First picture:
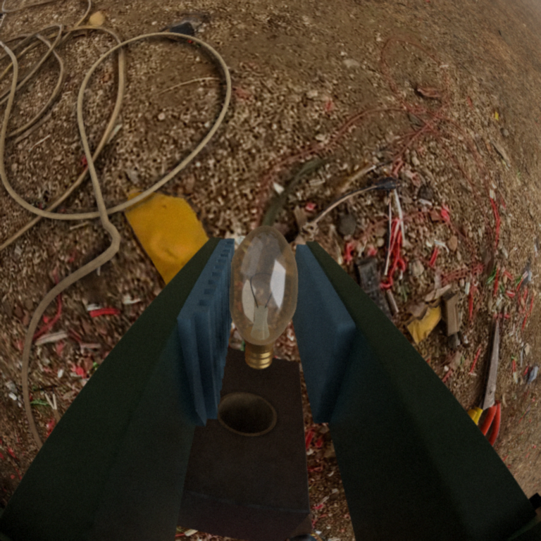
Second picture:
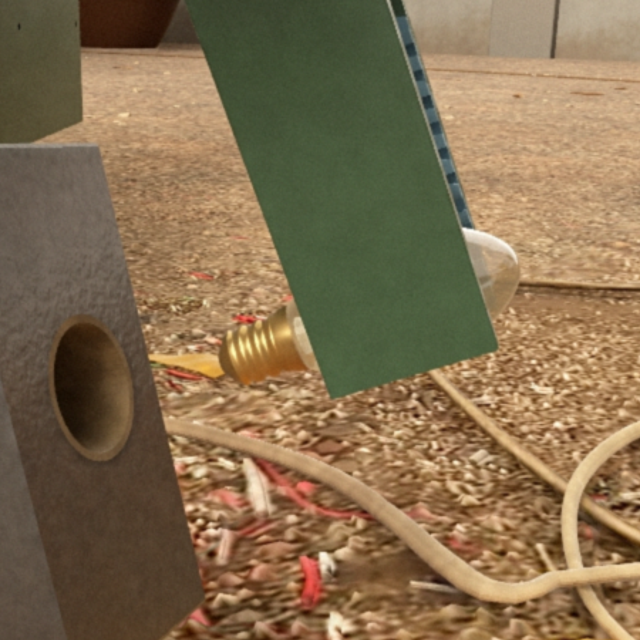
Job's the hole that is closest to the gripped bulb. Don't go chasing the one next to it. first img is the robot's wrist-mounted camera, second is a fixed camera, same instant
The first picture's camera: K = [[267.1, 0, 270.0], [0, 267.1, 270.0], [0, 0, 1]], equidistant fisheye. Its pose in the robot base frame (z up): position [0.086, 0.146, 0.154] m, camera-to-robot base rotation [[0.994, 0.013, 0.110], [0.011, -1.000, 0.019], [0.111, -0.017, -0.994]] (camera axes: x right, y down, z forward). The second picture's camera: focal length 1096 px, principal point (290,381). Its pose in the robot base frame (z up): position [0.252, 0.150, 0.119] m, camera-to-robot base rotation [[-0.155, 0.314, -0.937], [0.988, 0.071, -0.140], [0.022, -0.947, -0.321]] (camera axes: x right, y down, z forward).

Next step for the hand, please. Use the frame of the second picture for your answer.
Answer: Tilt the gripped bulb's tail end 9° down in the image and 7° towards the camera, pivoting on its leading end. Then push it straight in.
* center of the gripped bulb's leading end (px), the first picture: (258,365)
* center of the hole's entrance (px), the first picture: (246,412)
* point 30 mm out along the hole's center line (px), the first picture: (262,351)
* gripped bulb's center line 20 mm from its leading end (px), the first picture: (261,317)
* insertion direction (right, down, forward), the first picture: [-0.22, 0.94, 0.25]
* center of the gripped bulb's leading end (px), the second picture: (222,363)
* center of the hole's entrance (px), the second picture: (93,387)
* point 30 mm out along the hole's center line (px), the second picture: (257,359)
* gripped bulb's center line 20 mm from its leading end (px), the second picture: (340,322)
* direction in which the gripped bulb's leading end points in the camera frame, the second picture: [-0.91, 0.31, 0.27]
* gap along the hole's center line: 24.0 mm
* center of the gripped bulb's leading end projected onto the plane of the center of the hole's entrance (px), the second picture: (93,385)
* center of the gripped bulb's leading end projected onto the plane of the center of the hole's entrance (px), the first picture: (246,412)
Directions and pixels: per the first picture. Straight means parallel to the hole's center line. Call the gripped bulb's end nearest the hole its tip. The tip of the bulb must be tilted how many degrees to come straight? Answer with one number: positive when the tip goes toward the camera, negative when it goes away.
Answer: +8°
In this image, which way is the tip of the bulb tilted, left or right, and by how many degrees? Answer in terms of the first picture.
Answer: Right, 8 degrees
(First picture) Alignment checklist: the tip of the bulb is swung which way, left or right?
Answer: right
